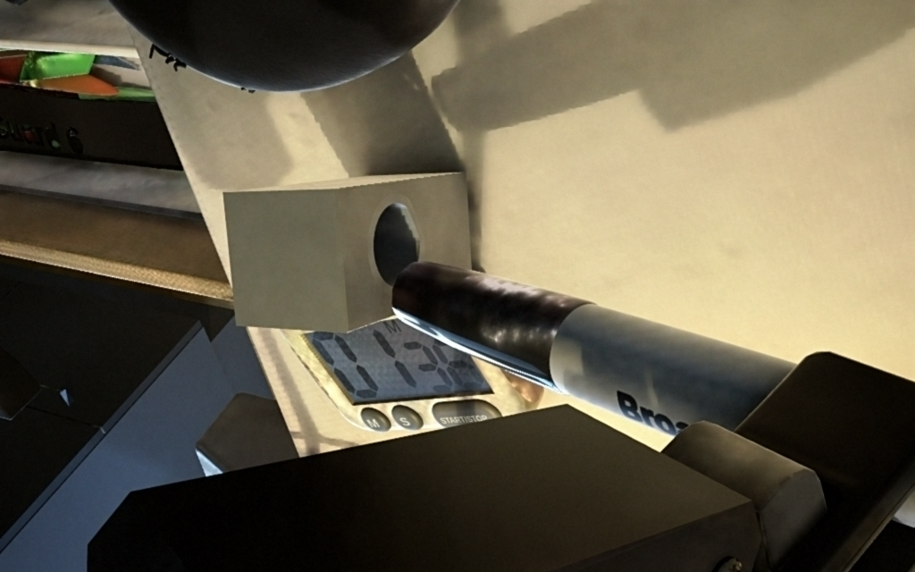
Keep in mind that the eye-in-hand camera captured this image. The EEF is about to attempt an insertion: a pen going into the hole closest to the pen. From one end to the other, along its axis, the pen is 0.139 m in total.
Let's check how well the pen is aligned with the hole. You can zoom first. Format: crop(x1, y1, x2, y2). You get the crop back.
crop(310, 90, 770, 550)
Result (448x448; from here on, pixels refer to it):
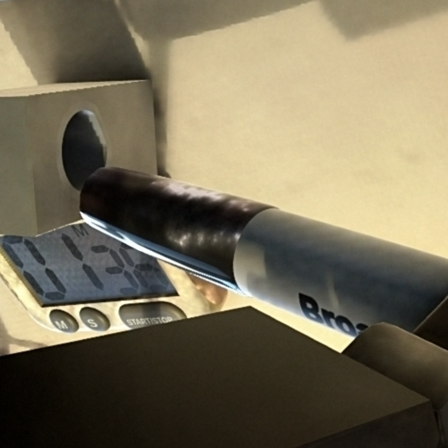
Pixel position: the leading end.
(102, 197)
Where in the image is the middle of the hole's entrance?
(85, 151)
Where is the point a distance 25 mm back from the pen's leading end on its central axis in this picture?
(172, 221)
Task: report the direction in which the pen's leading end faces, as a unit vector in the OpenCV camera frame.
[-0.66, -0.21, 0.73]
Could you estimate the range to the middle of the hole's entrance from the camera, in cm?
22.0 cm
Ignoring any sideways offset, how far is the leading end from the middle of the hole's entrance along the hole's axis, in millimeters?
7 mm
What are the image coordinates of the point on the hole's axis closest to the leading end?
(108, 151)
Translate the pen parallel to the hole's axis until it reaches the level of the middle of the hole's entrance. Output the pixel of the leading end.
(79, 196)
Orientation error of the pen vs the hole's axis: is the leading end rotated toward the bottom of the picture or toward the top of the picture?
Up
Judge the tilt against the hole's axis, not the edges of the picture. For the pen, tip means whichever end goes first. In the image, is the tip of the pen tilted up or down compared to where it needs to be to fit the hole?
up
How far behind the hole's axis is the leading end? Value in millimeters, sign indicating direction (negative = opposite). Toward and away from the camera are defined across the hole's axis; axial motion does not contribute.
-2
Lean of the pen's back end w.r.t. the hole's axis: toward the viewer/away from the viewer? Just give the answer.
Toward
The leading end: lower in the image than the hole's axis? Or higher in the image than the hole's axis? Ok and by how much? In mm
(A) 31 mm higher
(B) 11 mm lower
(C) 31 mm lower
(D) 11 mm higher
B
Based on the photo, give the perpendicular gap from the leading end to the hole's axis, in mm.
11
